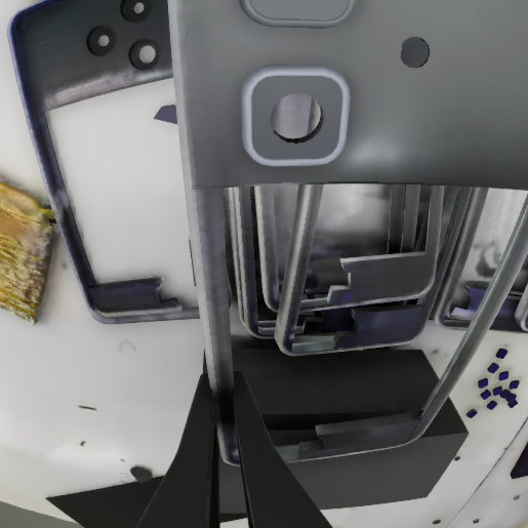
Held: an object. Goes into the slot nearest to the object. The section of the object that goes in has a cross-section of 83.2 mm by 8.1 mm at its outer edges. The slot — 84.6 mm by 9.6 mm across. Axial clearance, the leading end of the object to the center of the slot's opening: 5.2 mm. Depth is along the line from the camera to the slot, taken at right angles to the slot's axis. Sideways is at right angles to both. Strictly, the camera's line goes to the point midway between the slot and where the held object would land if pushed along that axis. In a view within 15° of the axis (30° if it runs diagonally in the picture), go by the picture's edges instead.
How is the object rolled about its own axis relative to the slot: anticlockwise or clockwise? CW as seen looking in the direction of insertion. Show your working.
Across its leading end, its midline runs from (234, 459) to (404, 438)
Matched to the slot, that would run from (234, 456) to (405, 440)
So it's rolled about 2° anticlockwise
Answer: Anticlockwise
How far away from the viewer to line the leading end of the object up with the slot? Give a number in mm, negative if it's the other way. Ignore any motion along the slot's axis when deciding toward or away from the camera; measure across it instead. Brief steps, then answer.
Leading end at (323, 450), slot at (326, 421)
Gap along the axis ≈ 5.2 mm
Pushed straight in, it lands at (320, 457)
Its miss has a component of 36.7 px toward the viewer
Scale that way ≈ 1.69 px/mm
Offset = 36.7 / 1.69 = 21.7 mm
Answer: 21.7
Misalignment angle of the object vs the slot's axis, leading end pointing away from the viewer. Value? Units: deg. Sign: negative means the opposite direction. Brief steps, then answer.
Leading end at (323, 450)
50 mm back along its center line: (345, 384)
If it were straight, that would be at (351, 359)
The difference has a component of 22.3 px toward the viewer
At about 1.94 px/mm, that's 22.3 / 1.94 = 11.5 mm
Its rear end leans asin(11.5 / 50) = 13° that way, so its leading end points away from the viewer
Answer: 13
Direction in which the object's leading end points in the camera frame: [0.01, 0.72, 0.69]
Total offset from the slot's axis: 21.9 mm
